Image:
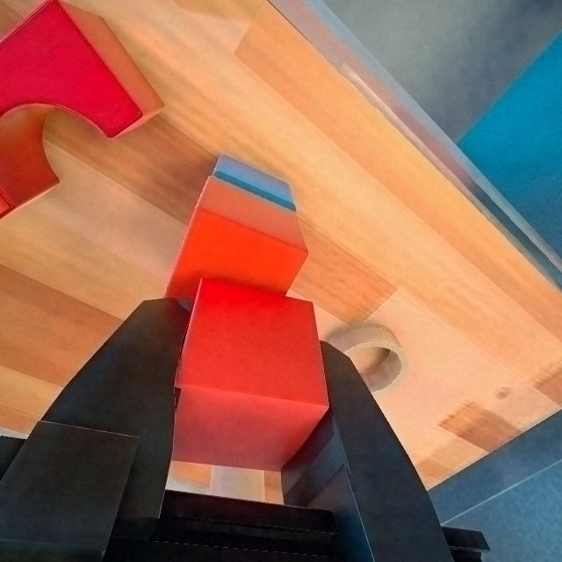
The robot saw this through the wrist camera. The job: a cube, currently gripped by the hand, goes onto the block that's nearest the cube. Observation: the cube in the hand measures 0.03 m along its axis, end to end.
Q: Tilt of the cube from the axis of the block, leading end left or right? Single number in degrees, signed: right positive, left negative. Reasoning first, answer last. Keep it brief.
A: Leading end at [245, 328]
30 mm back along its center line: [238, 433]
If it were straight, that would be at [244, 424]
The difference has a component of 5.0 px left
At about 4.94 px/mm, that's 5.0 / 4.94 = 1.0 mm
Its tail end leans asin(1.0 / 30) = 2° that way, so its leading end points right
=> 2

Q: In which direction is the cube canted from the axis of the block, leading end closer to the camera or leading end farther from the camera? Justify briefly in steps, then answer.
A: Leading end at [245, 328]
30 mm back along its center line: [238, 433]
If it were straight, that would be at [244, 424]
The difference has a component of 10.3 px farther from the camera
At about 3.1 px/mm, that's 10.3 / 3.1 = 3.3 mm
Its tail end leans asin(3.3 / 30) = 6° that way, so its leading end points closer to the camera
=> Closer

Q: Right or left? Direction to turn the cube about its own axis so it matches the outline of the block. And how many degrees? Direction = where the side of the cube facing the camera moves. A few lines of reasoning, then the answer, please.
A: Across its leading end, its midline runs from [192, 318] to [295, 338]
Matched to the block, that would run from [194, 312] to [292, 343]
So it's rolled about 8° left
=> 8° right

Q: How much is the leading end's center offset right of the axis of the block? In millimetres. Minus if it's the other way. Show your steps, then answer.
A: Leading end at [245, 328], block at [213, 323]
Gap along the axis ≈ 1.8 mm
Pushed straight on, it lands at [245, 324]
Its miss has a component of 32.6 px right
Scale that way ≈ 3.61 px/mm
Offset = 32.6 / 3.61 = 9.0 mm
=> 9.0

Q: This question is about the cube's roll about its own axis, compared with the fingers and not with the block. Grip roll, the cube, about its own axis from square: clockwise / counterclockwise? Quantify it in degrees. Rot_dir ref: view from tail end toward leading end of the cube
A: 6° counterclockwise
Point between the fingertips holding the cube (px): [240, 354]
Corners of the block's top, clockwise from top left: [195, 206], [311, 253], [225, 404], [132, 382]
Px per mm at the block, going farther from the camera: 2.8
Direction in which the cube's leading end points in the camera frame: [-0.03, -0.61, 0.79]
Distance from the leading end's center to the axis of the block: 9.1 mm
